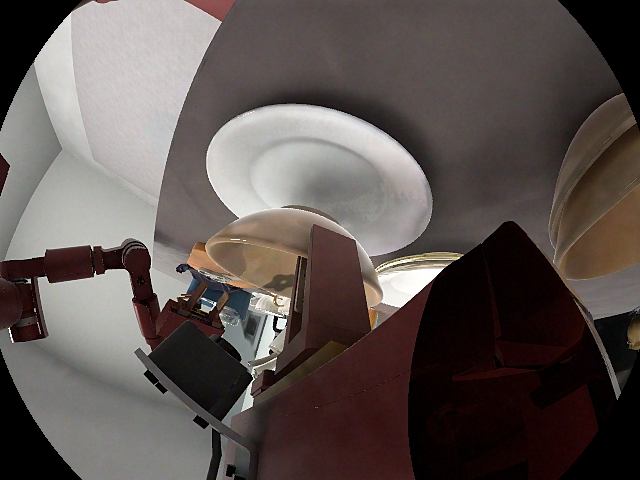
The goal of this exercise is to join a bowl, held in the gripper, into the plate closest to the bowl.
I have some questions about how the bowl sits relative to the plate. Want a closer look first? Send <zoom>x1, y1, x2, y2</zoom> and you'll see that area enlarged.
<zoom>90, 0, 470, 380</zoom>
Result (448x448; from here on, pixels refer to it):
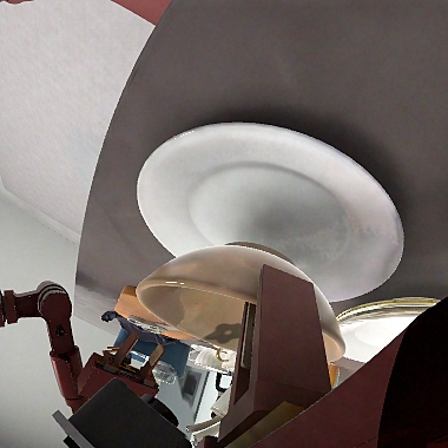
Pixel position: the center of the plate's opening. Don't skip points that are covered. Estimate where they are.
(261, 245)
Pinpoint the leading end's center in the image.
(256, 267)
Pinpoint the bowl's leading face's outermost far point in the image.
(251, 283)
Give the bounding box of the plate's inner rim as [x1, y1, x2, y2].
[140, 130, 398, 301]
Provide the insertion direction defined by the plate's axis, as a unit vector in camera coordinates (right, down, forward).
[0.24, -0.88, 0.42]
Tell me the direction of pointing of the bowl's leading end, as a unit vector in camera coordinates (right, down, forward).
[0.24, -0.87, 0.42]
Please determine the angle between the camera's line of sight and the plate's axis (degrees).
58
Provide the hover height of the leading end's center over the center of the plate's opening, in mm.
8.5
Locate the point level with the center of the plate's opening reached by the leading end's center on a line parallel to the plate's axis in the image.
(260, 256)
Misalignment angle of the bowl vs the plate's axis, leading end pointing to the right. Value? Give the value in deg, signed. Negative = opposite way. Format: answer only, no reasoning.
0
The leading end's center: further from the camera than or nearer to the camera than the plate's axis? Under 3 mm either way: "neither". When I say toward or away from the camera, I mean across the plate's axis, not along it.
further
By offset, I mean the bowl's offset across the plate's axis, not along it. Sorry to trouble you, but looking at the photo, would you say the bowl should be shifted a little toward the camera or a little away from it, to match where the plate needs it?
toward
